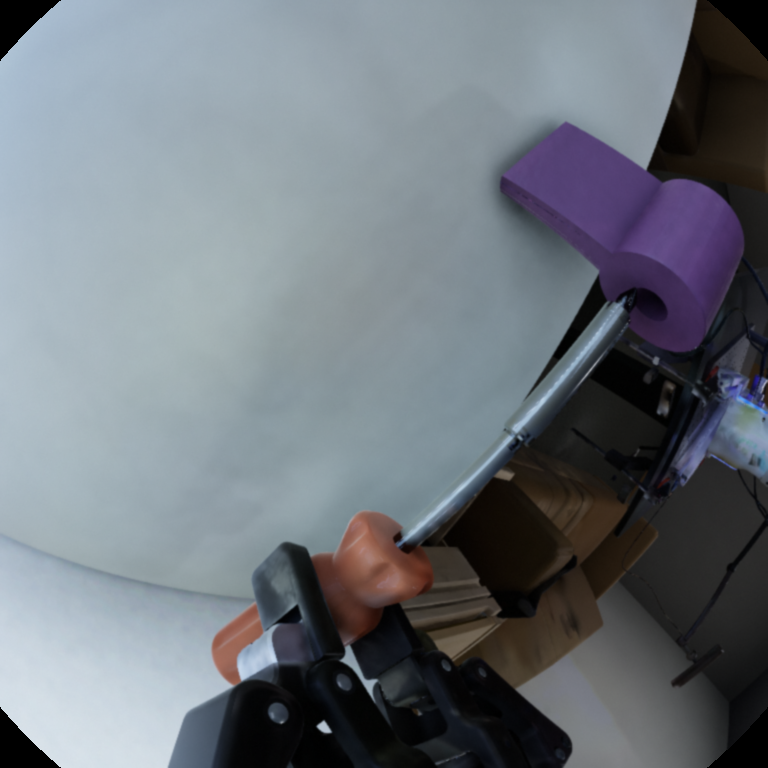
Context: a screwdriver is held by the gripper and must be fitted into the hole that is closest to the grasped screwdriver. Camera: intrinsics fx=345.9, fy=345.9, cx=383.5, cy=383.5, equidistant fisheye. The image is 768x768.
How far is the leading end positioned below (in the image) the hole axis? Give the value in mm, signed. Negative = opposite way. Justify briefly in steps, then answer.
Leading end at (635, 288), hole at (649, 304)
Gap along the axis ≈ 0.7 mm
Pushed straight in, it lands at (636, 286)
Its miss has a component of 21.0 px toward the top of the picture
Scale that way ≈ 3.21 px/mm
Offset = 21.0 / 3.21 = 6.5 mm
So: -6.5

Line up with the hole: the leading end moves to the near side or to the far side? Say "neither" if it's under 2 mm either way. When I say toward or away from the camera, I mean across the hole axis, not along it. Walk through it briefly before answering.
Leading end at (635, 288), hole at (649, 304)
Gap along the axis ≈ 0.7 mm
Pushed straight in, it lands at (636, 286)
Its miss has a component of 5.6 px to the near side
Scale that way ≈ 1.79 px/mm
Offset = 5.6 / 1.79 = 3.1 mm
So: far side
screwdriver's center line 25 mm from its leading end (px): (593, 345)
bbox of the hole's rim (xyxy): [632, 287, 667, 321]
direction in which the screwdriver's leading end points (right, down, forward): [0.69, -0.72, -0.07]
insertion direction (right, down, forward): [0.69, -0.72, -0.07]
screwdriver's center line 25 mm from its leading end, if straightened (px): (593, 345)
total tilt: 0°
